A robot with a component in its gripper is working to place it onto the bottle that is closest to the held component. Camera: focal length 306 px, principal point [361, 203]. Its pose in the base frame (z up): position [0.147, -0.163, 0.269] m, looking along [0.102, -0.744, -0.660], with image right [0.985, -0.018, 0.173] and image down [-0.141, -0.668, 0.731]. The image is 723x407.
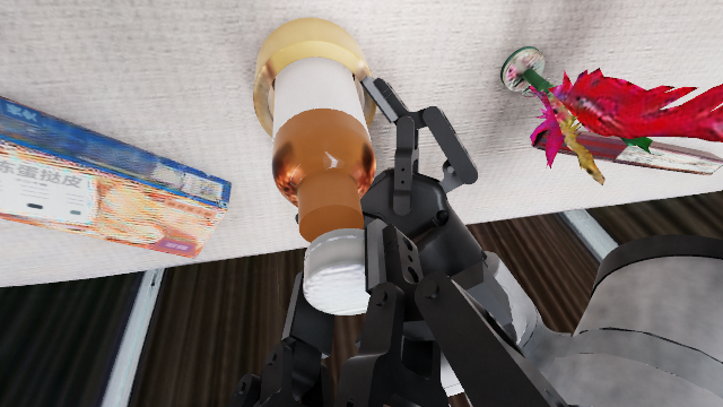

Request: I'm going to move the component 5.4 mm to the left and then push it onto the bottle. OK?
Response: Not yet. Tilt the component's back end 6° to the right and 7° away from the viewer, pivoting on its leading end. Then make that move, and slide it straight on.

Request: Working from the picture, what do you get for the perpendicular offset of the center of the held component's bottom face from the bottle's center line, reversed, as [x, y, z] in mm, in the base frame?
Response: [-5.4, 0.1, 0.0]

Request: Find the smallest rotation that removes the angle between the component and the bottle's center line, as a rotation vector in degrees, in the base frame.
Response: [7, 6, 0]
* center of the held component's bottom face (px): [347, 257]
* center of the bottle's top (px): [332, 226]
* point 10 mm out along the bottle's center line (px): [334, 242]
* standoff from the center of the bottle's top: 20.0 mm
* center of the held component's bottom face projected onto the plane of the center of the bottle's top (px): [342, 225]
